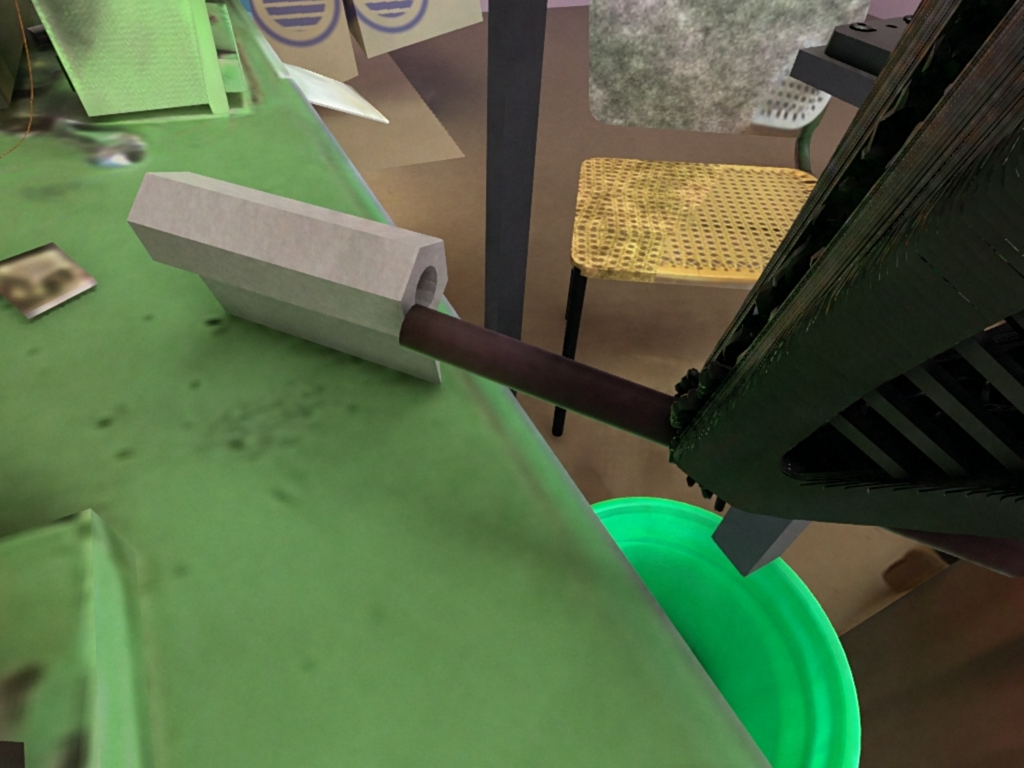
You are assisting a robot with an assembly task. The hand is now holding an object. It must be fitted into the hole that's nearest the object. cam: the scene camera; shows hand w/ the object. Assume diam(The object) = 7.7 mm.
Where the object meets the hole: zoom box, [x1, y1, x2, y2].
[290, 200, 550, 460]
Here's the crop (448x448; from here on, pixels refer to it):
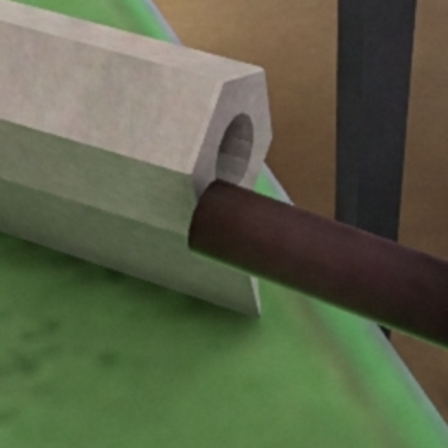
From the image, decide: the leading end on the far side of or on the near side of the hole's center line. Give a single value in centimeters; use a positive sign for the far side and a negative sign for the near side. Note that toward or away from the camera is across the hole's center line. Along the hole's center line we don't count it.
-0.7
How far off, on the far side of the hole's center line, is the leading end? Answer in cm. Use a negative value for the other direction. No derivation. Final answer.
-0.7
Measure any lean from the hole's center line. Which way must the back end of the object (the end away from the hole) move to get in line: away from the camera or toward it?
Toward it
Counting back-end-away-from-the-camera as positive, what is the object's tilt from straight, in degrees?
3.1 degrees
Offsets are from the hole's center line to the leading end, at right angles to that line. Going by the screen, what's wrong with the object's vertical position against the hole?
It's low
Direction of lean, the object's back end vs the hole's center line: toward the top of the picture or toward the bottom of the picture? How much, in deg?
down, 3.3°
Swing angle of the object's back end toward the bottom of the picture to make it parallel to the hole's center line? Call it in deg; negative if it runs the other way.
-3.3
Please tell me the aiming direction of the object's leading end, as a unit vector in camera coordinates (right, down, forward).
[-0.93, -0.35, 0.15]
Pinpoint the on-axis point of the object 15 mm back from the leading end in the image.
(353, 270)
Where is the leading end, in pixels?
(207, 216)
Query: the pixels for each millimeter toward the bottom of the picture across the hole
9.9
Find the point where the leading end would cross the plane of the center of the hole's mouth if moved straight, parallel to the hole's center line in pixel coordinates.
(189, 210)
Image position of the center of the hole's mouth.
(235, 154)
